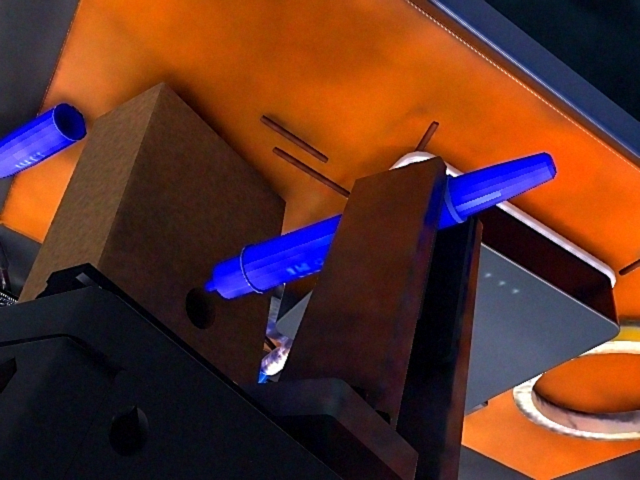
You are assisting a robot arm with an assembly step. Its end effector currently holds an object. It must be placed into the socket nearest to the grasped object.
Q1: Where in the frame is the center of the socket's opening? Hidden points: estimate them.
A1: [200, 308]
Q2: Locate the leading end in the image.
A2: [206, 287]
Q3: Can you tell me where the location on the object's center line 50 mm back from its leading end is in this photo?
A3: [339, 240]
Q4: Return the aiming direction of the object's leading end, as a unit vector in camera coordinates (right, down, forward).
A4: [-0.83, 0.30, 0.47]
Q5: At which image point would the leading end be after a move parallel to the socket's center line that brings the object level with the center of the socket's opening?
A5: [189, 293]
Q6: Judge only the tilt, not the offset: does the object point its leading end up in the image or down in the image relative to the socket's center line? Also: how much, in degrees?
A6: down, 1°
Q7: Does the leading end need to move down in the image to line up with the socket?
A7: yes
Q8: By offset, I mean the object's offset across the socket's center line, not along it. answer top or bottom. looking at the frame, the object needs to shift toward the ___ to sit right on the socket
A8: bottom
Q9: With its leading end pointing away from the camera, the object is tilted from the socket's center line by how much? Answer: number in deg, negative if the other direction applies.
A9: -1
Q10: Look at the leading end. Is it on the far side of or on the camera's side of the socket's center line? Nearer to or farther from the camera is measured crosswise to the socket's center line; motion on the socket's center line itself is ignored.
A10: camera's side
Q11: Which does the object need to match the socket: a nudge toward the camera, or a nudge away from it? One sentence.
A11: It needs a nudge away from the camera.
